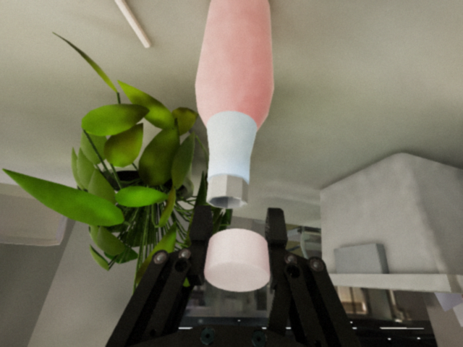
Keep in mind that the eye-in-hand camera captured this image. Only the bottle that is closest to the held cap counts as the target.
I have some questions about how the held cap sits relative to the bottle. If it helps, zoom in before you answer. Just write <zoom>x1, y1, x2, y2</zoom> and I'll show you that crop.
<zoom>190, 160, 320, 290</zoom>
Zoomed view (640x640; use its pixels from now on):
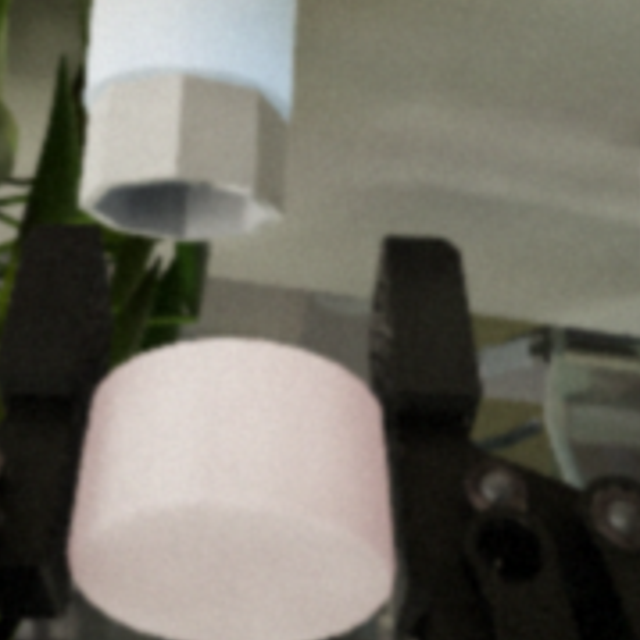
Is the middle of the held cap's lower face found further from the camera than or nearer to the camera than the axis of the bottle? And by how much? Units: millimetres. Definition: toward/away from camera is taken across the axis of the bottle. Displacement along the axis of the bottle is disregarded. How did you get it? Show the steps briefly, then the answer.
Leading end at (235, 426), bottle at (180, 211)
Gap along the axis ≈ 25.6 mm
Pushed straight on, it lands at (245, 189)
Its miss has a component of 25.4 px nearer to the camera
Scale that way ≈ 2.79 px/mm
Offset = 25.4 / 2.79 = 9.1 mm
Answer: 9.1 mm nearer
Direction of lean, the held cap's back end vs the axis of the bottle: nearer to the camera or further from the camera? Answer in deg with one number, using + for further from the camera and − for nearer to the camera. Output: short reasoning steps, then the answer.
If it were straight, the held cap would be seen about 83° from end-on
It's seen about 59° from end-on
Its back end leans 83 - 59 = 24° nearer to the camera, so its leading end points further from the camera
Answer: -24
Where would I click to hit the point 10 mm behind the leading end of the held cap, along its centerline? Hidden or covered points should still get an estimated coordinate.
(232, 521)
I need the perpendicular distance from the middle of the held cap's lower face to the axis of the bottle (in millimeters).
11.7
